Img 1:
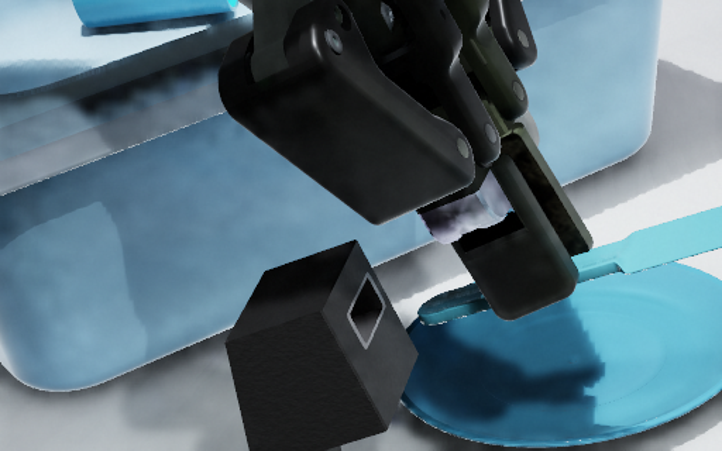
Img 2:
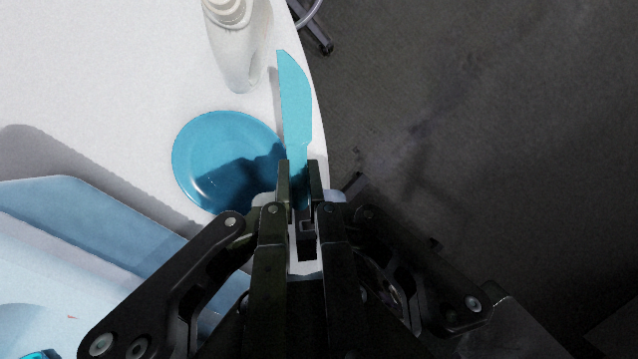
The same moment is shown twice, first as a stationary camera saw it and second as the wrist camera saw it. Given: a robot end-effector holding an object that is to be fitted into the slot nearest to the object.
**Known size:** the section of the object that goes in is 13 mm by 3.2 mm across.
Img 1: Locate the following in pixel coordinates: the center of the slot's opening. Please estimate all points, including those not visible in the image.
[366, 310]
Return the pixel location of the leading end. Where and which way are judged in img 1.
[419, 314]
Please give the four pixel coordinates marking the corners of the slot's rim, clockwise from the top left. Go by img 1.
[367, 276], [383, 306], [366, 345], [349, 314]
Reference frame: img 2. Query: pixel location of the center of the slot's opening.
[314, 224]
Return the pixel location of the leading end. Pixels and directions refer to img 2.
[299, 209]
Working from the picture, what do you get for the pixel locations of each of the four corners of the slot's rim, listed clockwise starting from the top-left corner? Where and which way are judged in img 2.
[301, 221], [325, 218], [327, 228], [302, 230]
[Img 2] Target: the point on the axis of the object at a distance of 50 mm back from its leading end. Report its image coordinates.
[296, 151]
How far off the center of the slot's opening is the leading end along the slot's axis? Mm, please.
7.5 mm
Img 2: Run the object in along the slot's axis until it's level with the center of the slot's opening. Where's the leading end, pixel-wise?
[300, 216]
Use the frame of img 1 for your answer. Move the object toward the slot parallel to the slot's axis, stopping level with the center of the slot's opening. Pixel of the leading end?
[393, 322]
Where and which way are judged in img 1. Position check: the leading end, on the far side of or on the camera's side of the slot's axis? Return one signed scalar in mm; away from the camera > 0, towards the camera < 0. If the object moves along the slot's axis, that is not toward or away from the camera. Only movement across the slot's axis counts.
12.9
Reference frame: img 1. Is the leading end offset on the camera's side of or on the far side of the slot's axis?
far side
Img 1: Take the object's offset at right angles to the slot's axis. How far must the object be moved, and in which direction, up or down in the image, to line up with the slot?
5.0 mm up
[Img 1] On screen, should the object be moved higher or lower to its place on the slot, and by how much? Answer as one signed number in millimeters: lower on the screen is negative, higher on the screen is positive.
+5.0 mm
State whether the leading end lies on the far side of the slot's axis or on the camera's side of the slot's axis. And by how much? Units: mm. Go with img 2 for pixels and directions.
far side, 9.3 mm
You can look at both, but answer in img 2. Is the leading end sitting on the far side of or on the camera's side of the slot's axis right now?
far side
